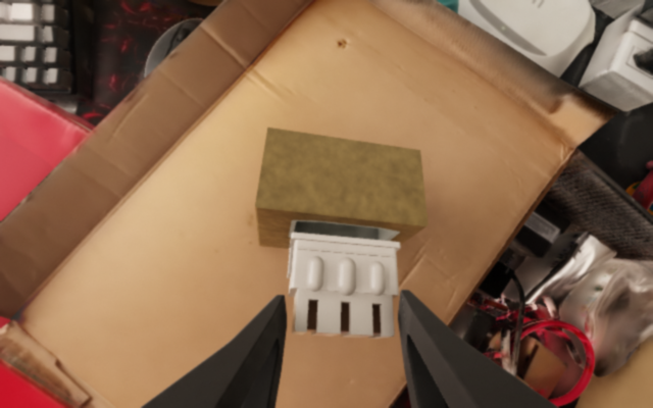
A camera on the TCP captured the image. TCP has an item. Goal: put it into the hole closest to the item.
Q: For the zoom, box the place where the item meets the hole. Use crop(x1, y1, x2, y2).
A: crop(240, 160, 450, 370)
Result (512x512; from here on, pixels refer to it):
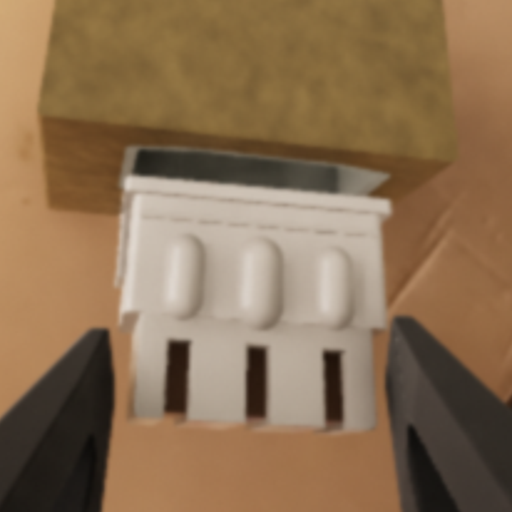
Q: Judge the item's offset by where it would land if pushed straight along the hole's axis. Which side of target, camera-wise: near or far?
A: Near.
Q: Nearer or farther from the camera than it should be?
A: nearer
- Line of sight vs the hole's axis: 71°
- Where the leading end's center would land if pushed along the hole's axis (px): (250, 159)
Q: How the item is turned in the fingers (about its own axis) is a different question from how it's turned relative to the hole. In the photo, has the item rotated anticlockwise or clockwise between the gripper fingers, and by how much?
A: It has rotated 12° clockwise between the fingers.
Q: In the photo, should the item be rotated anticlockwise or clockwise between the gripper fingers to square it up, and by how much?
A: It should be rotated 12° anticlockwise between the fingers.
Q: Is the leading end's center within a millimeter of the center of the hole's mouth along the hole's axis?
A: No
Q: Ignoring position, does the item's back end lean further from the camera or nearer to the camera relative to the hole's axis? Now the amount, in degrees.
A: 2° nearer
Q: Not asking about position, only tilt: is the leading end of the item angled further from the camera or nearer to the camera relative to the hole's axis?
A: Further
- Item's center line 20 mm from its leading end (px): (247, 327)
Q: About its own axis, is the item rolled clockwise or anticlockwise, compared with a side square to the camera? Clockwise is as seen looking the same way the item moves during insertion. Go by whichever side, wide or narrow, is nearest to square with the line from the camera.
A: Clockwise
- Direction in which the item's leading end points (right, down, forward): [0.04, -0.89, 0.45]
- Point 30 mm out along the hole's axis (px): (243, 345)
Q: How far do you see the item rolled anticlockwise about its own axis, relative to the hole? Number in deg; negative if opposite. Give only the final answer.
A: 1
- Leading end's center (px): (249, 207)
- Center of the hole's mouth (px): (248, 181)
